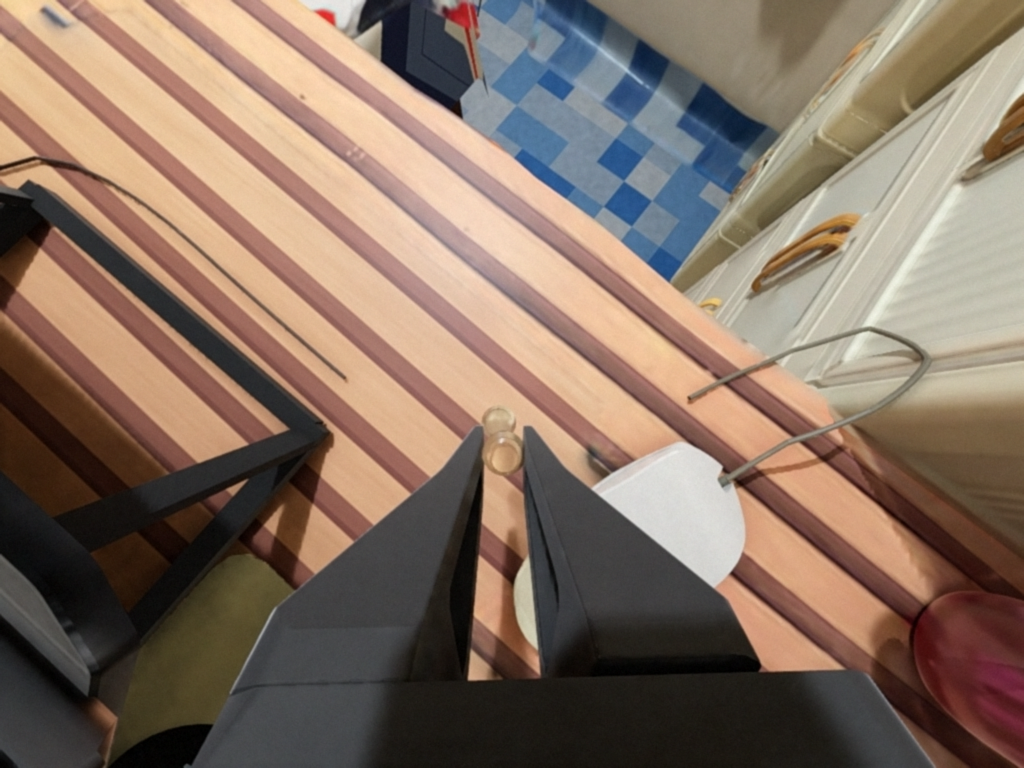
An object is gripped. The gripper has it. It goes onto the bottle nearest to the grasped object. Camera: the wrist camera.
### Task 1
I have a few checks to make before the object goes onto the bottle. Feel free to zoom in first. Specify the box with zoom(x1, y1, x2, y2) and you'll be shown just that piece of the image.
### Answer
zoom(440, 390, 590, 540)
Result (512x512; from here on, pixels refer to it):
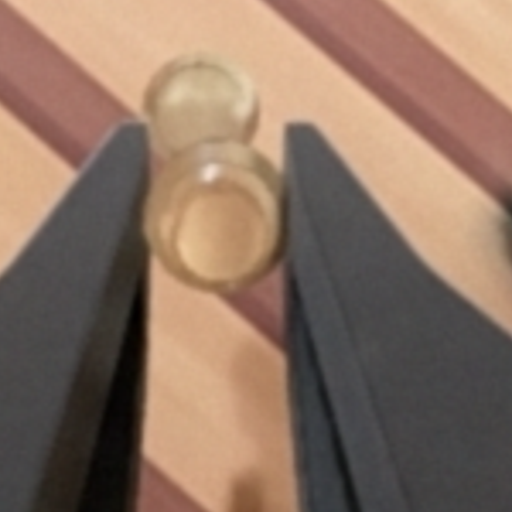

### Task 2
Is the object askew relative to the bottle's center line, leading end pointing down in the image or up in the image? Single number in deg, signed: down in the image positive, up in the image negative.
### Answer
-1

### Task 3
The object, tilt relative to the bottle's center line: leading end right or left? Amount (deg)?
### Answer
1° left

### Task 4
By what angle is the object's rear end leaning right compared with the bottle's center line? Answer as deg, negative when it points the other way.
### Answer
1

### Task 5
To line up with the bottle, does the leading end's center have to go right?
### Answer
No

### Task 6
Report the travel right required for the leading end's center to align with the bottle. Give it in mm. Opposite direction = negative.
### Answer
-2

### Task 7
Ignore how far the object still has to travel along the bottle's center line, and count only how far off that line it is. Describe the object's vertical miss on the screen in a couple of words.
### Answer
Too far down

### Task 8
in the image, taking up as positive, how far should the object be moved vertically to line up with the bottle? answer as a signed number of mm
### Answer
+10 mm
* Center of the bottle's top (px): (198, 111)
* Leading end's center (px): (218, 204)
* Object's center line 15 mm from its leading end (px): (219, 219)
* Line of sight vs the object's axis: 5°
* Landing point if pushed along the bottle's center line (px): (218, 202)
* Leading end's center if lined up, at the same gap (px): (198, 111)
